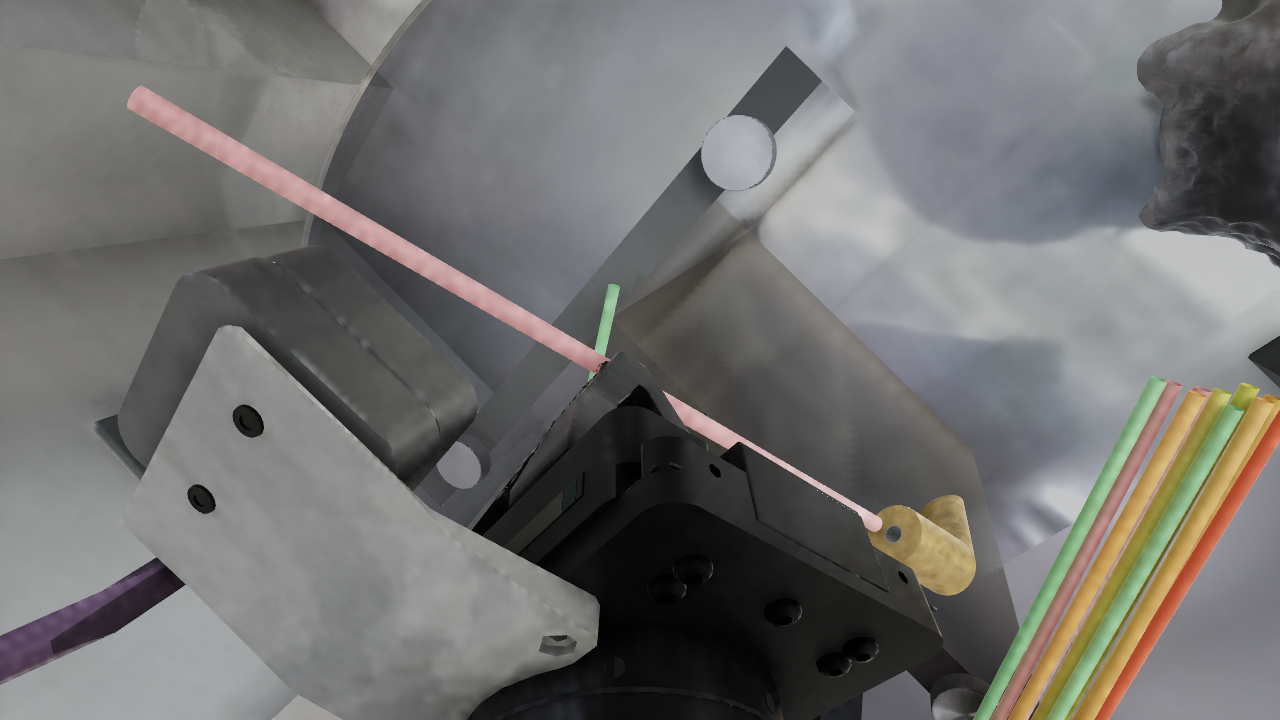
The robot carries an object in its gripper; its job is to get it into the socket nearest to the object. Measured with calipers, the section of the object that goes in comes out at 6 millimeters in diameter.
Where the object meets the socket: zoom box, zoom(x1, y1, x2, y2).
zoom(840, 490, 940, 590)
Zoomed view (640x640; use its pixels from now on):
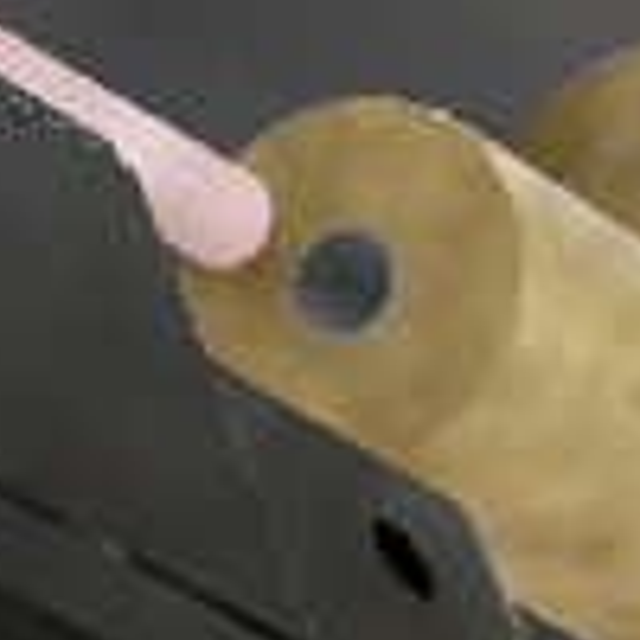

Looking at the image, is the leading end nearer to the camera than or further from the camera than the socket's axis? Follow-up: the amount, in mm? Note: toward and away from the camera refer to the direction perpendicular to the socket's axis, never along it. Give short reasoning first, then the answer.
Leading end at [229, 219], socket at [343, 282]
Gap along the axis ≈ 12.4 mm
Pushed straight in, it lands at [347, 291]
Its miss has a component of 8.3 px nearer to the camera
Scale that way ≈ 14.19 px/mm
Offset = 8.3 / 14.19 = 0.6 mm
So: 0.6 mm nearer

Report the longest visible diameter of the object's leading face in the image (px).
99

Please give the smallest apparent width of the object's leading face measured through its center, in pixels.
78

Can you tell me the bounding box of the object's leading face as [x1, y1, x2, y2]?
[188, 173, 271, 267]

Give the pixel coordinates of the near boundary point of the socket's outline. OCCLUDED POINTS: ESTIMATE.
[384, 306]

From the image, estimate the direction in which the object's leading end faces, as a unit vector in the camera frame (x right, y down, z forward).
[0.78, 0.47, 0.41]

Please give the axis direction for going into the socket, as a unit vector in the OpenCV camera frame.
[0.75, 0.47, 0.46]

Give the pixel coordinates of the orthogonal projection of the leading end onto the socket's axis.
[225, 210]
